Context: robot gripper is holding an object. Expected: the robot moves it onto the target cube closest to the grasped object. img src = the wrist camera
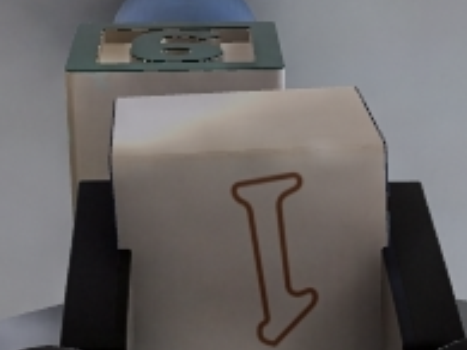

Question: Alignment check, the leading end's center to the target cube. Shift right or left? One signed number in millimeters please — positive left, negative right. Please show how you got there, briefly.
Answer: Leading end at (242, 204), target cube at (178, 176)
Gap along the axis ≈ 16.1 mm
Pushed straight on, it lands at (240, 169)
Its miss has a component of 61.7 px right
Scale that way ≈ 7.29 px/mm
Offset = 61.7 / 7.29 = 8.5 mm
=> 8.5

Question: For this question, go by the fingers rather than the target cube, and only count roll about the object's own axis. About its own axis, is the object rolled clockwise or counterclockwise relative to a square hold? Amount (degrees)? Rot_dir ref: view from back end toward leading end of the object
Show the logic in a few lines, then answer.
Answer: Across its leading end, its midline runs from (123, 211) to (360, 197)
Square in the fingers, that would run from (123, 205) to (360, 202)
So it's rolled about 3° counterclockwise
=> 3° counterclockwise

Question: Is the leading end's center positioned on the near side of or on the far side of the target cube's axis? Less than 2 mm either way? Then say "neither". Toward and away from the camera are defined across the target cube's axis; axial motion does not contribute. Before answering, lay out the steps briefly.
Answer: Leading end at (242, 204), target cube at (178, 176)
Gap along the axis ≈ 16.1 mm
Pushed straight on, it lands at (240, 169)
Its miss has a component of 6.7 px to the near side
Scale that way ≈ 6.96 px/mm
Offset = 6.7 / 6.96 = 1.0 mm
=> neither

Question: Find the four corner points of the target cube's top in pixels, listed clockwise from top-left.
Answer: (62, 69), (285, 66), (287, 276), (74, 282)

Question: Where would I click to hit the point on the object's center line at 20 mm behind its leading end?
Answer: (248, 253)

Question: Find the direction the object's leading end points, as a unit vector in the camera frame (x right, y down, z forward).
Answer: [-0.13, -0.32, 0.94]

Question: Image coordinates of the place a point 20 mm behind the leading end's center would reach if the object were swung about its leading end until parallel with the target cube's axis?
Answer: (246, 255)

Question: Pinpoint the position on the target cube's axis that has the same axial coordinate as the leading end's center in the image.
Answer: (176, 212)
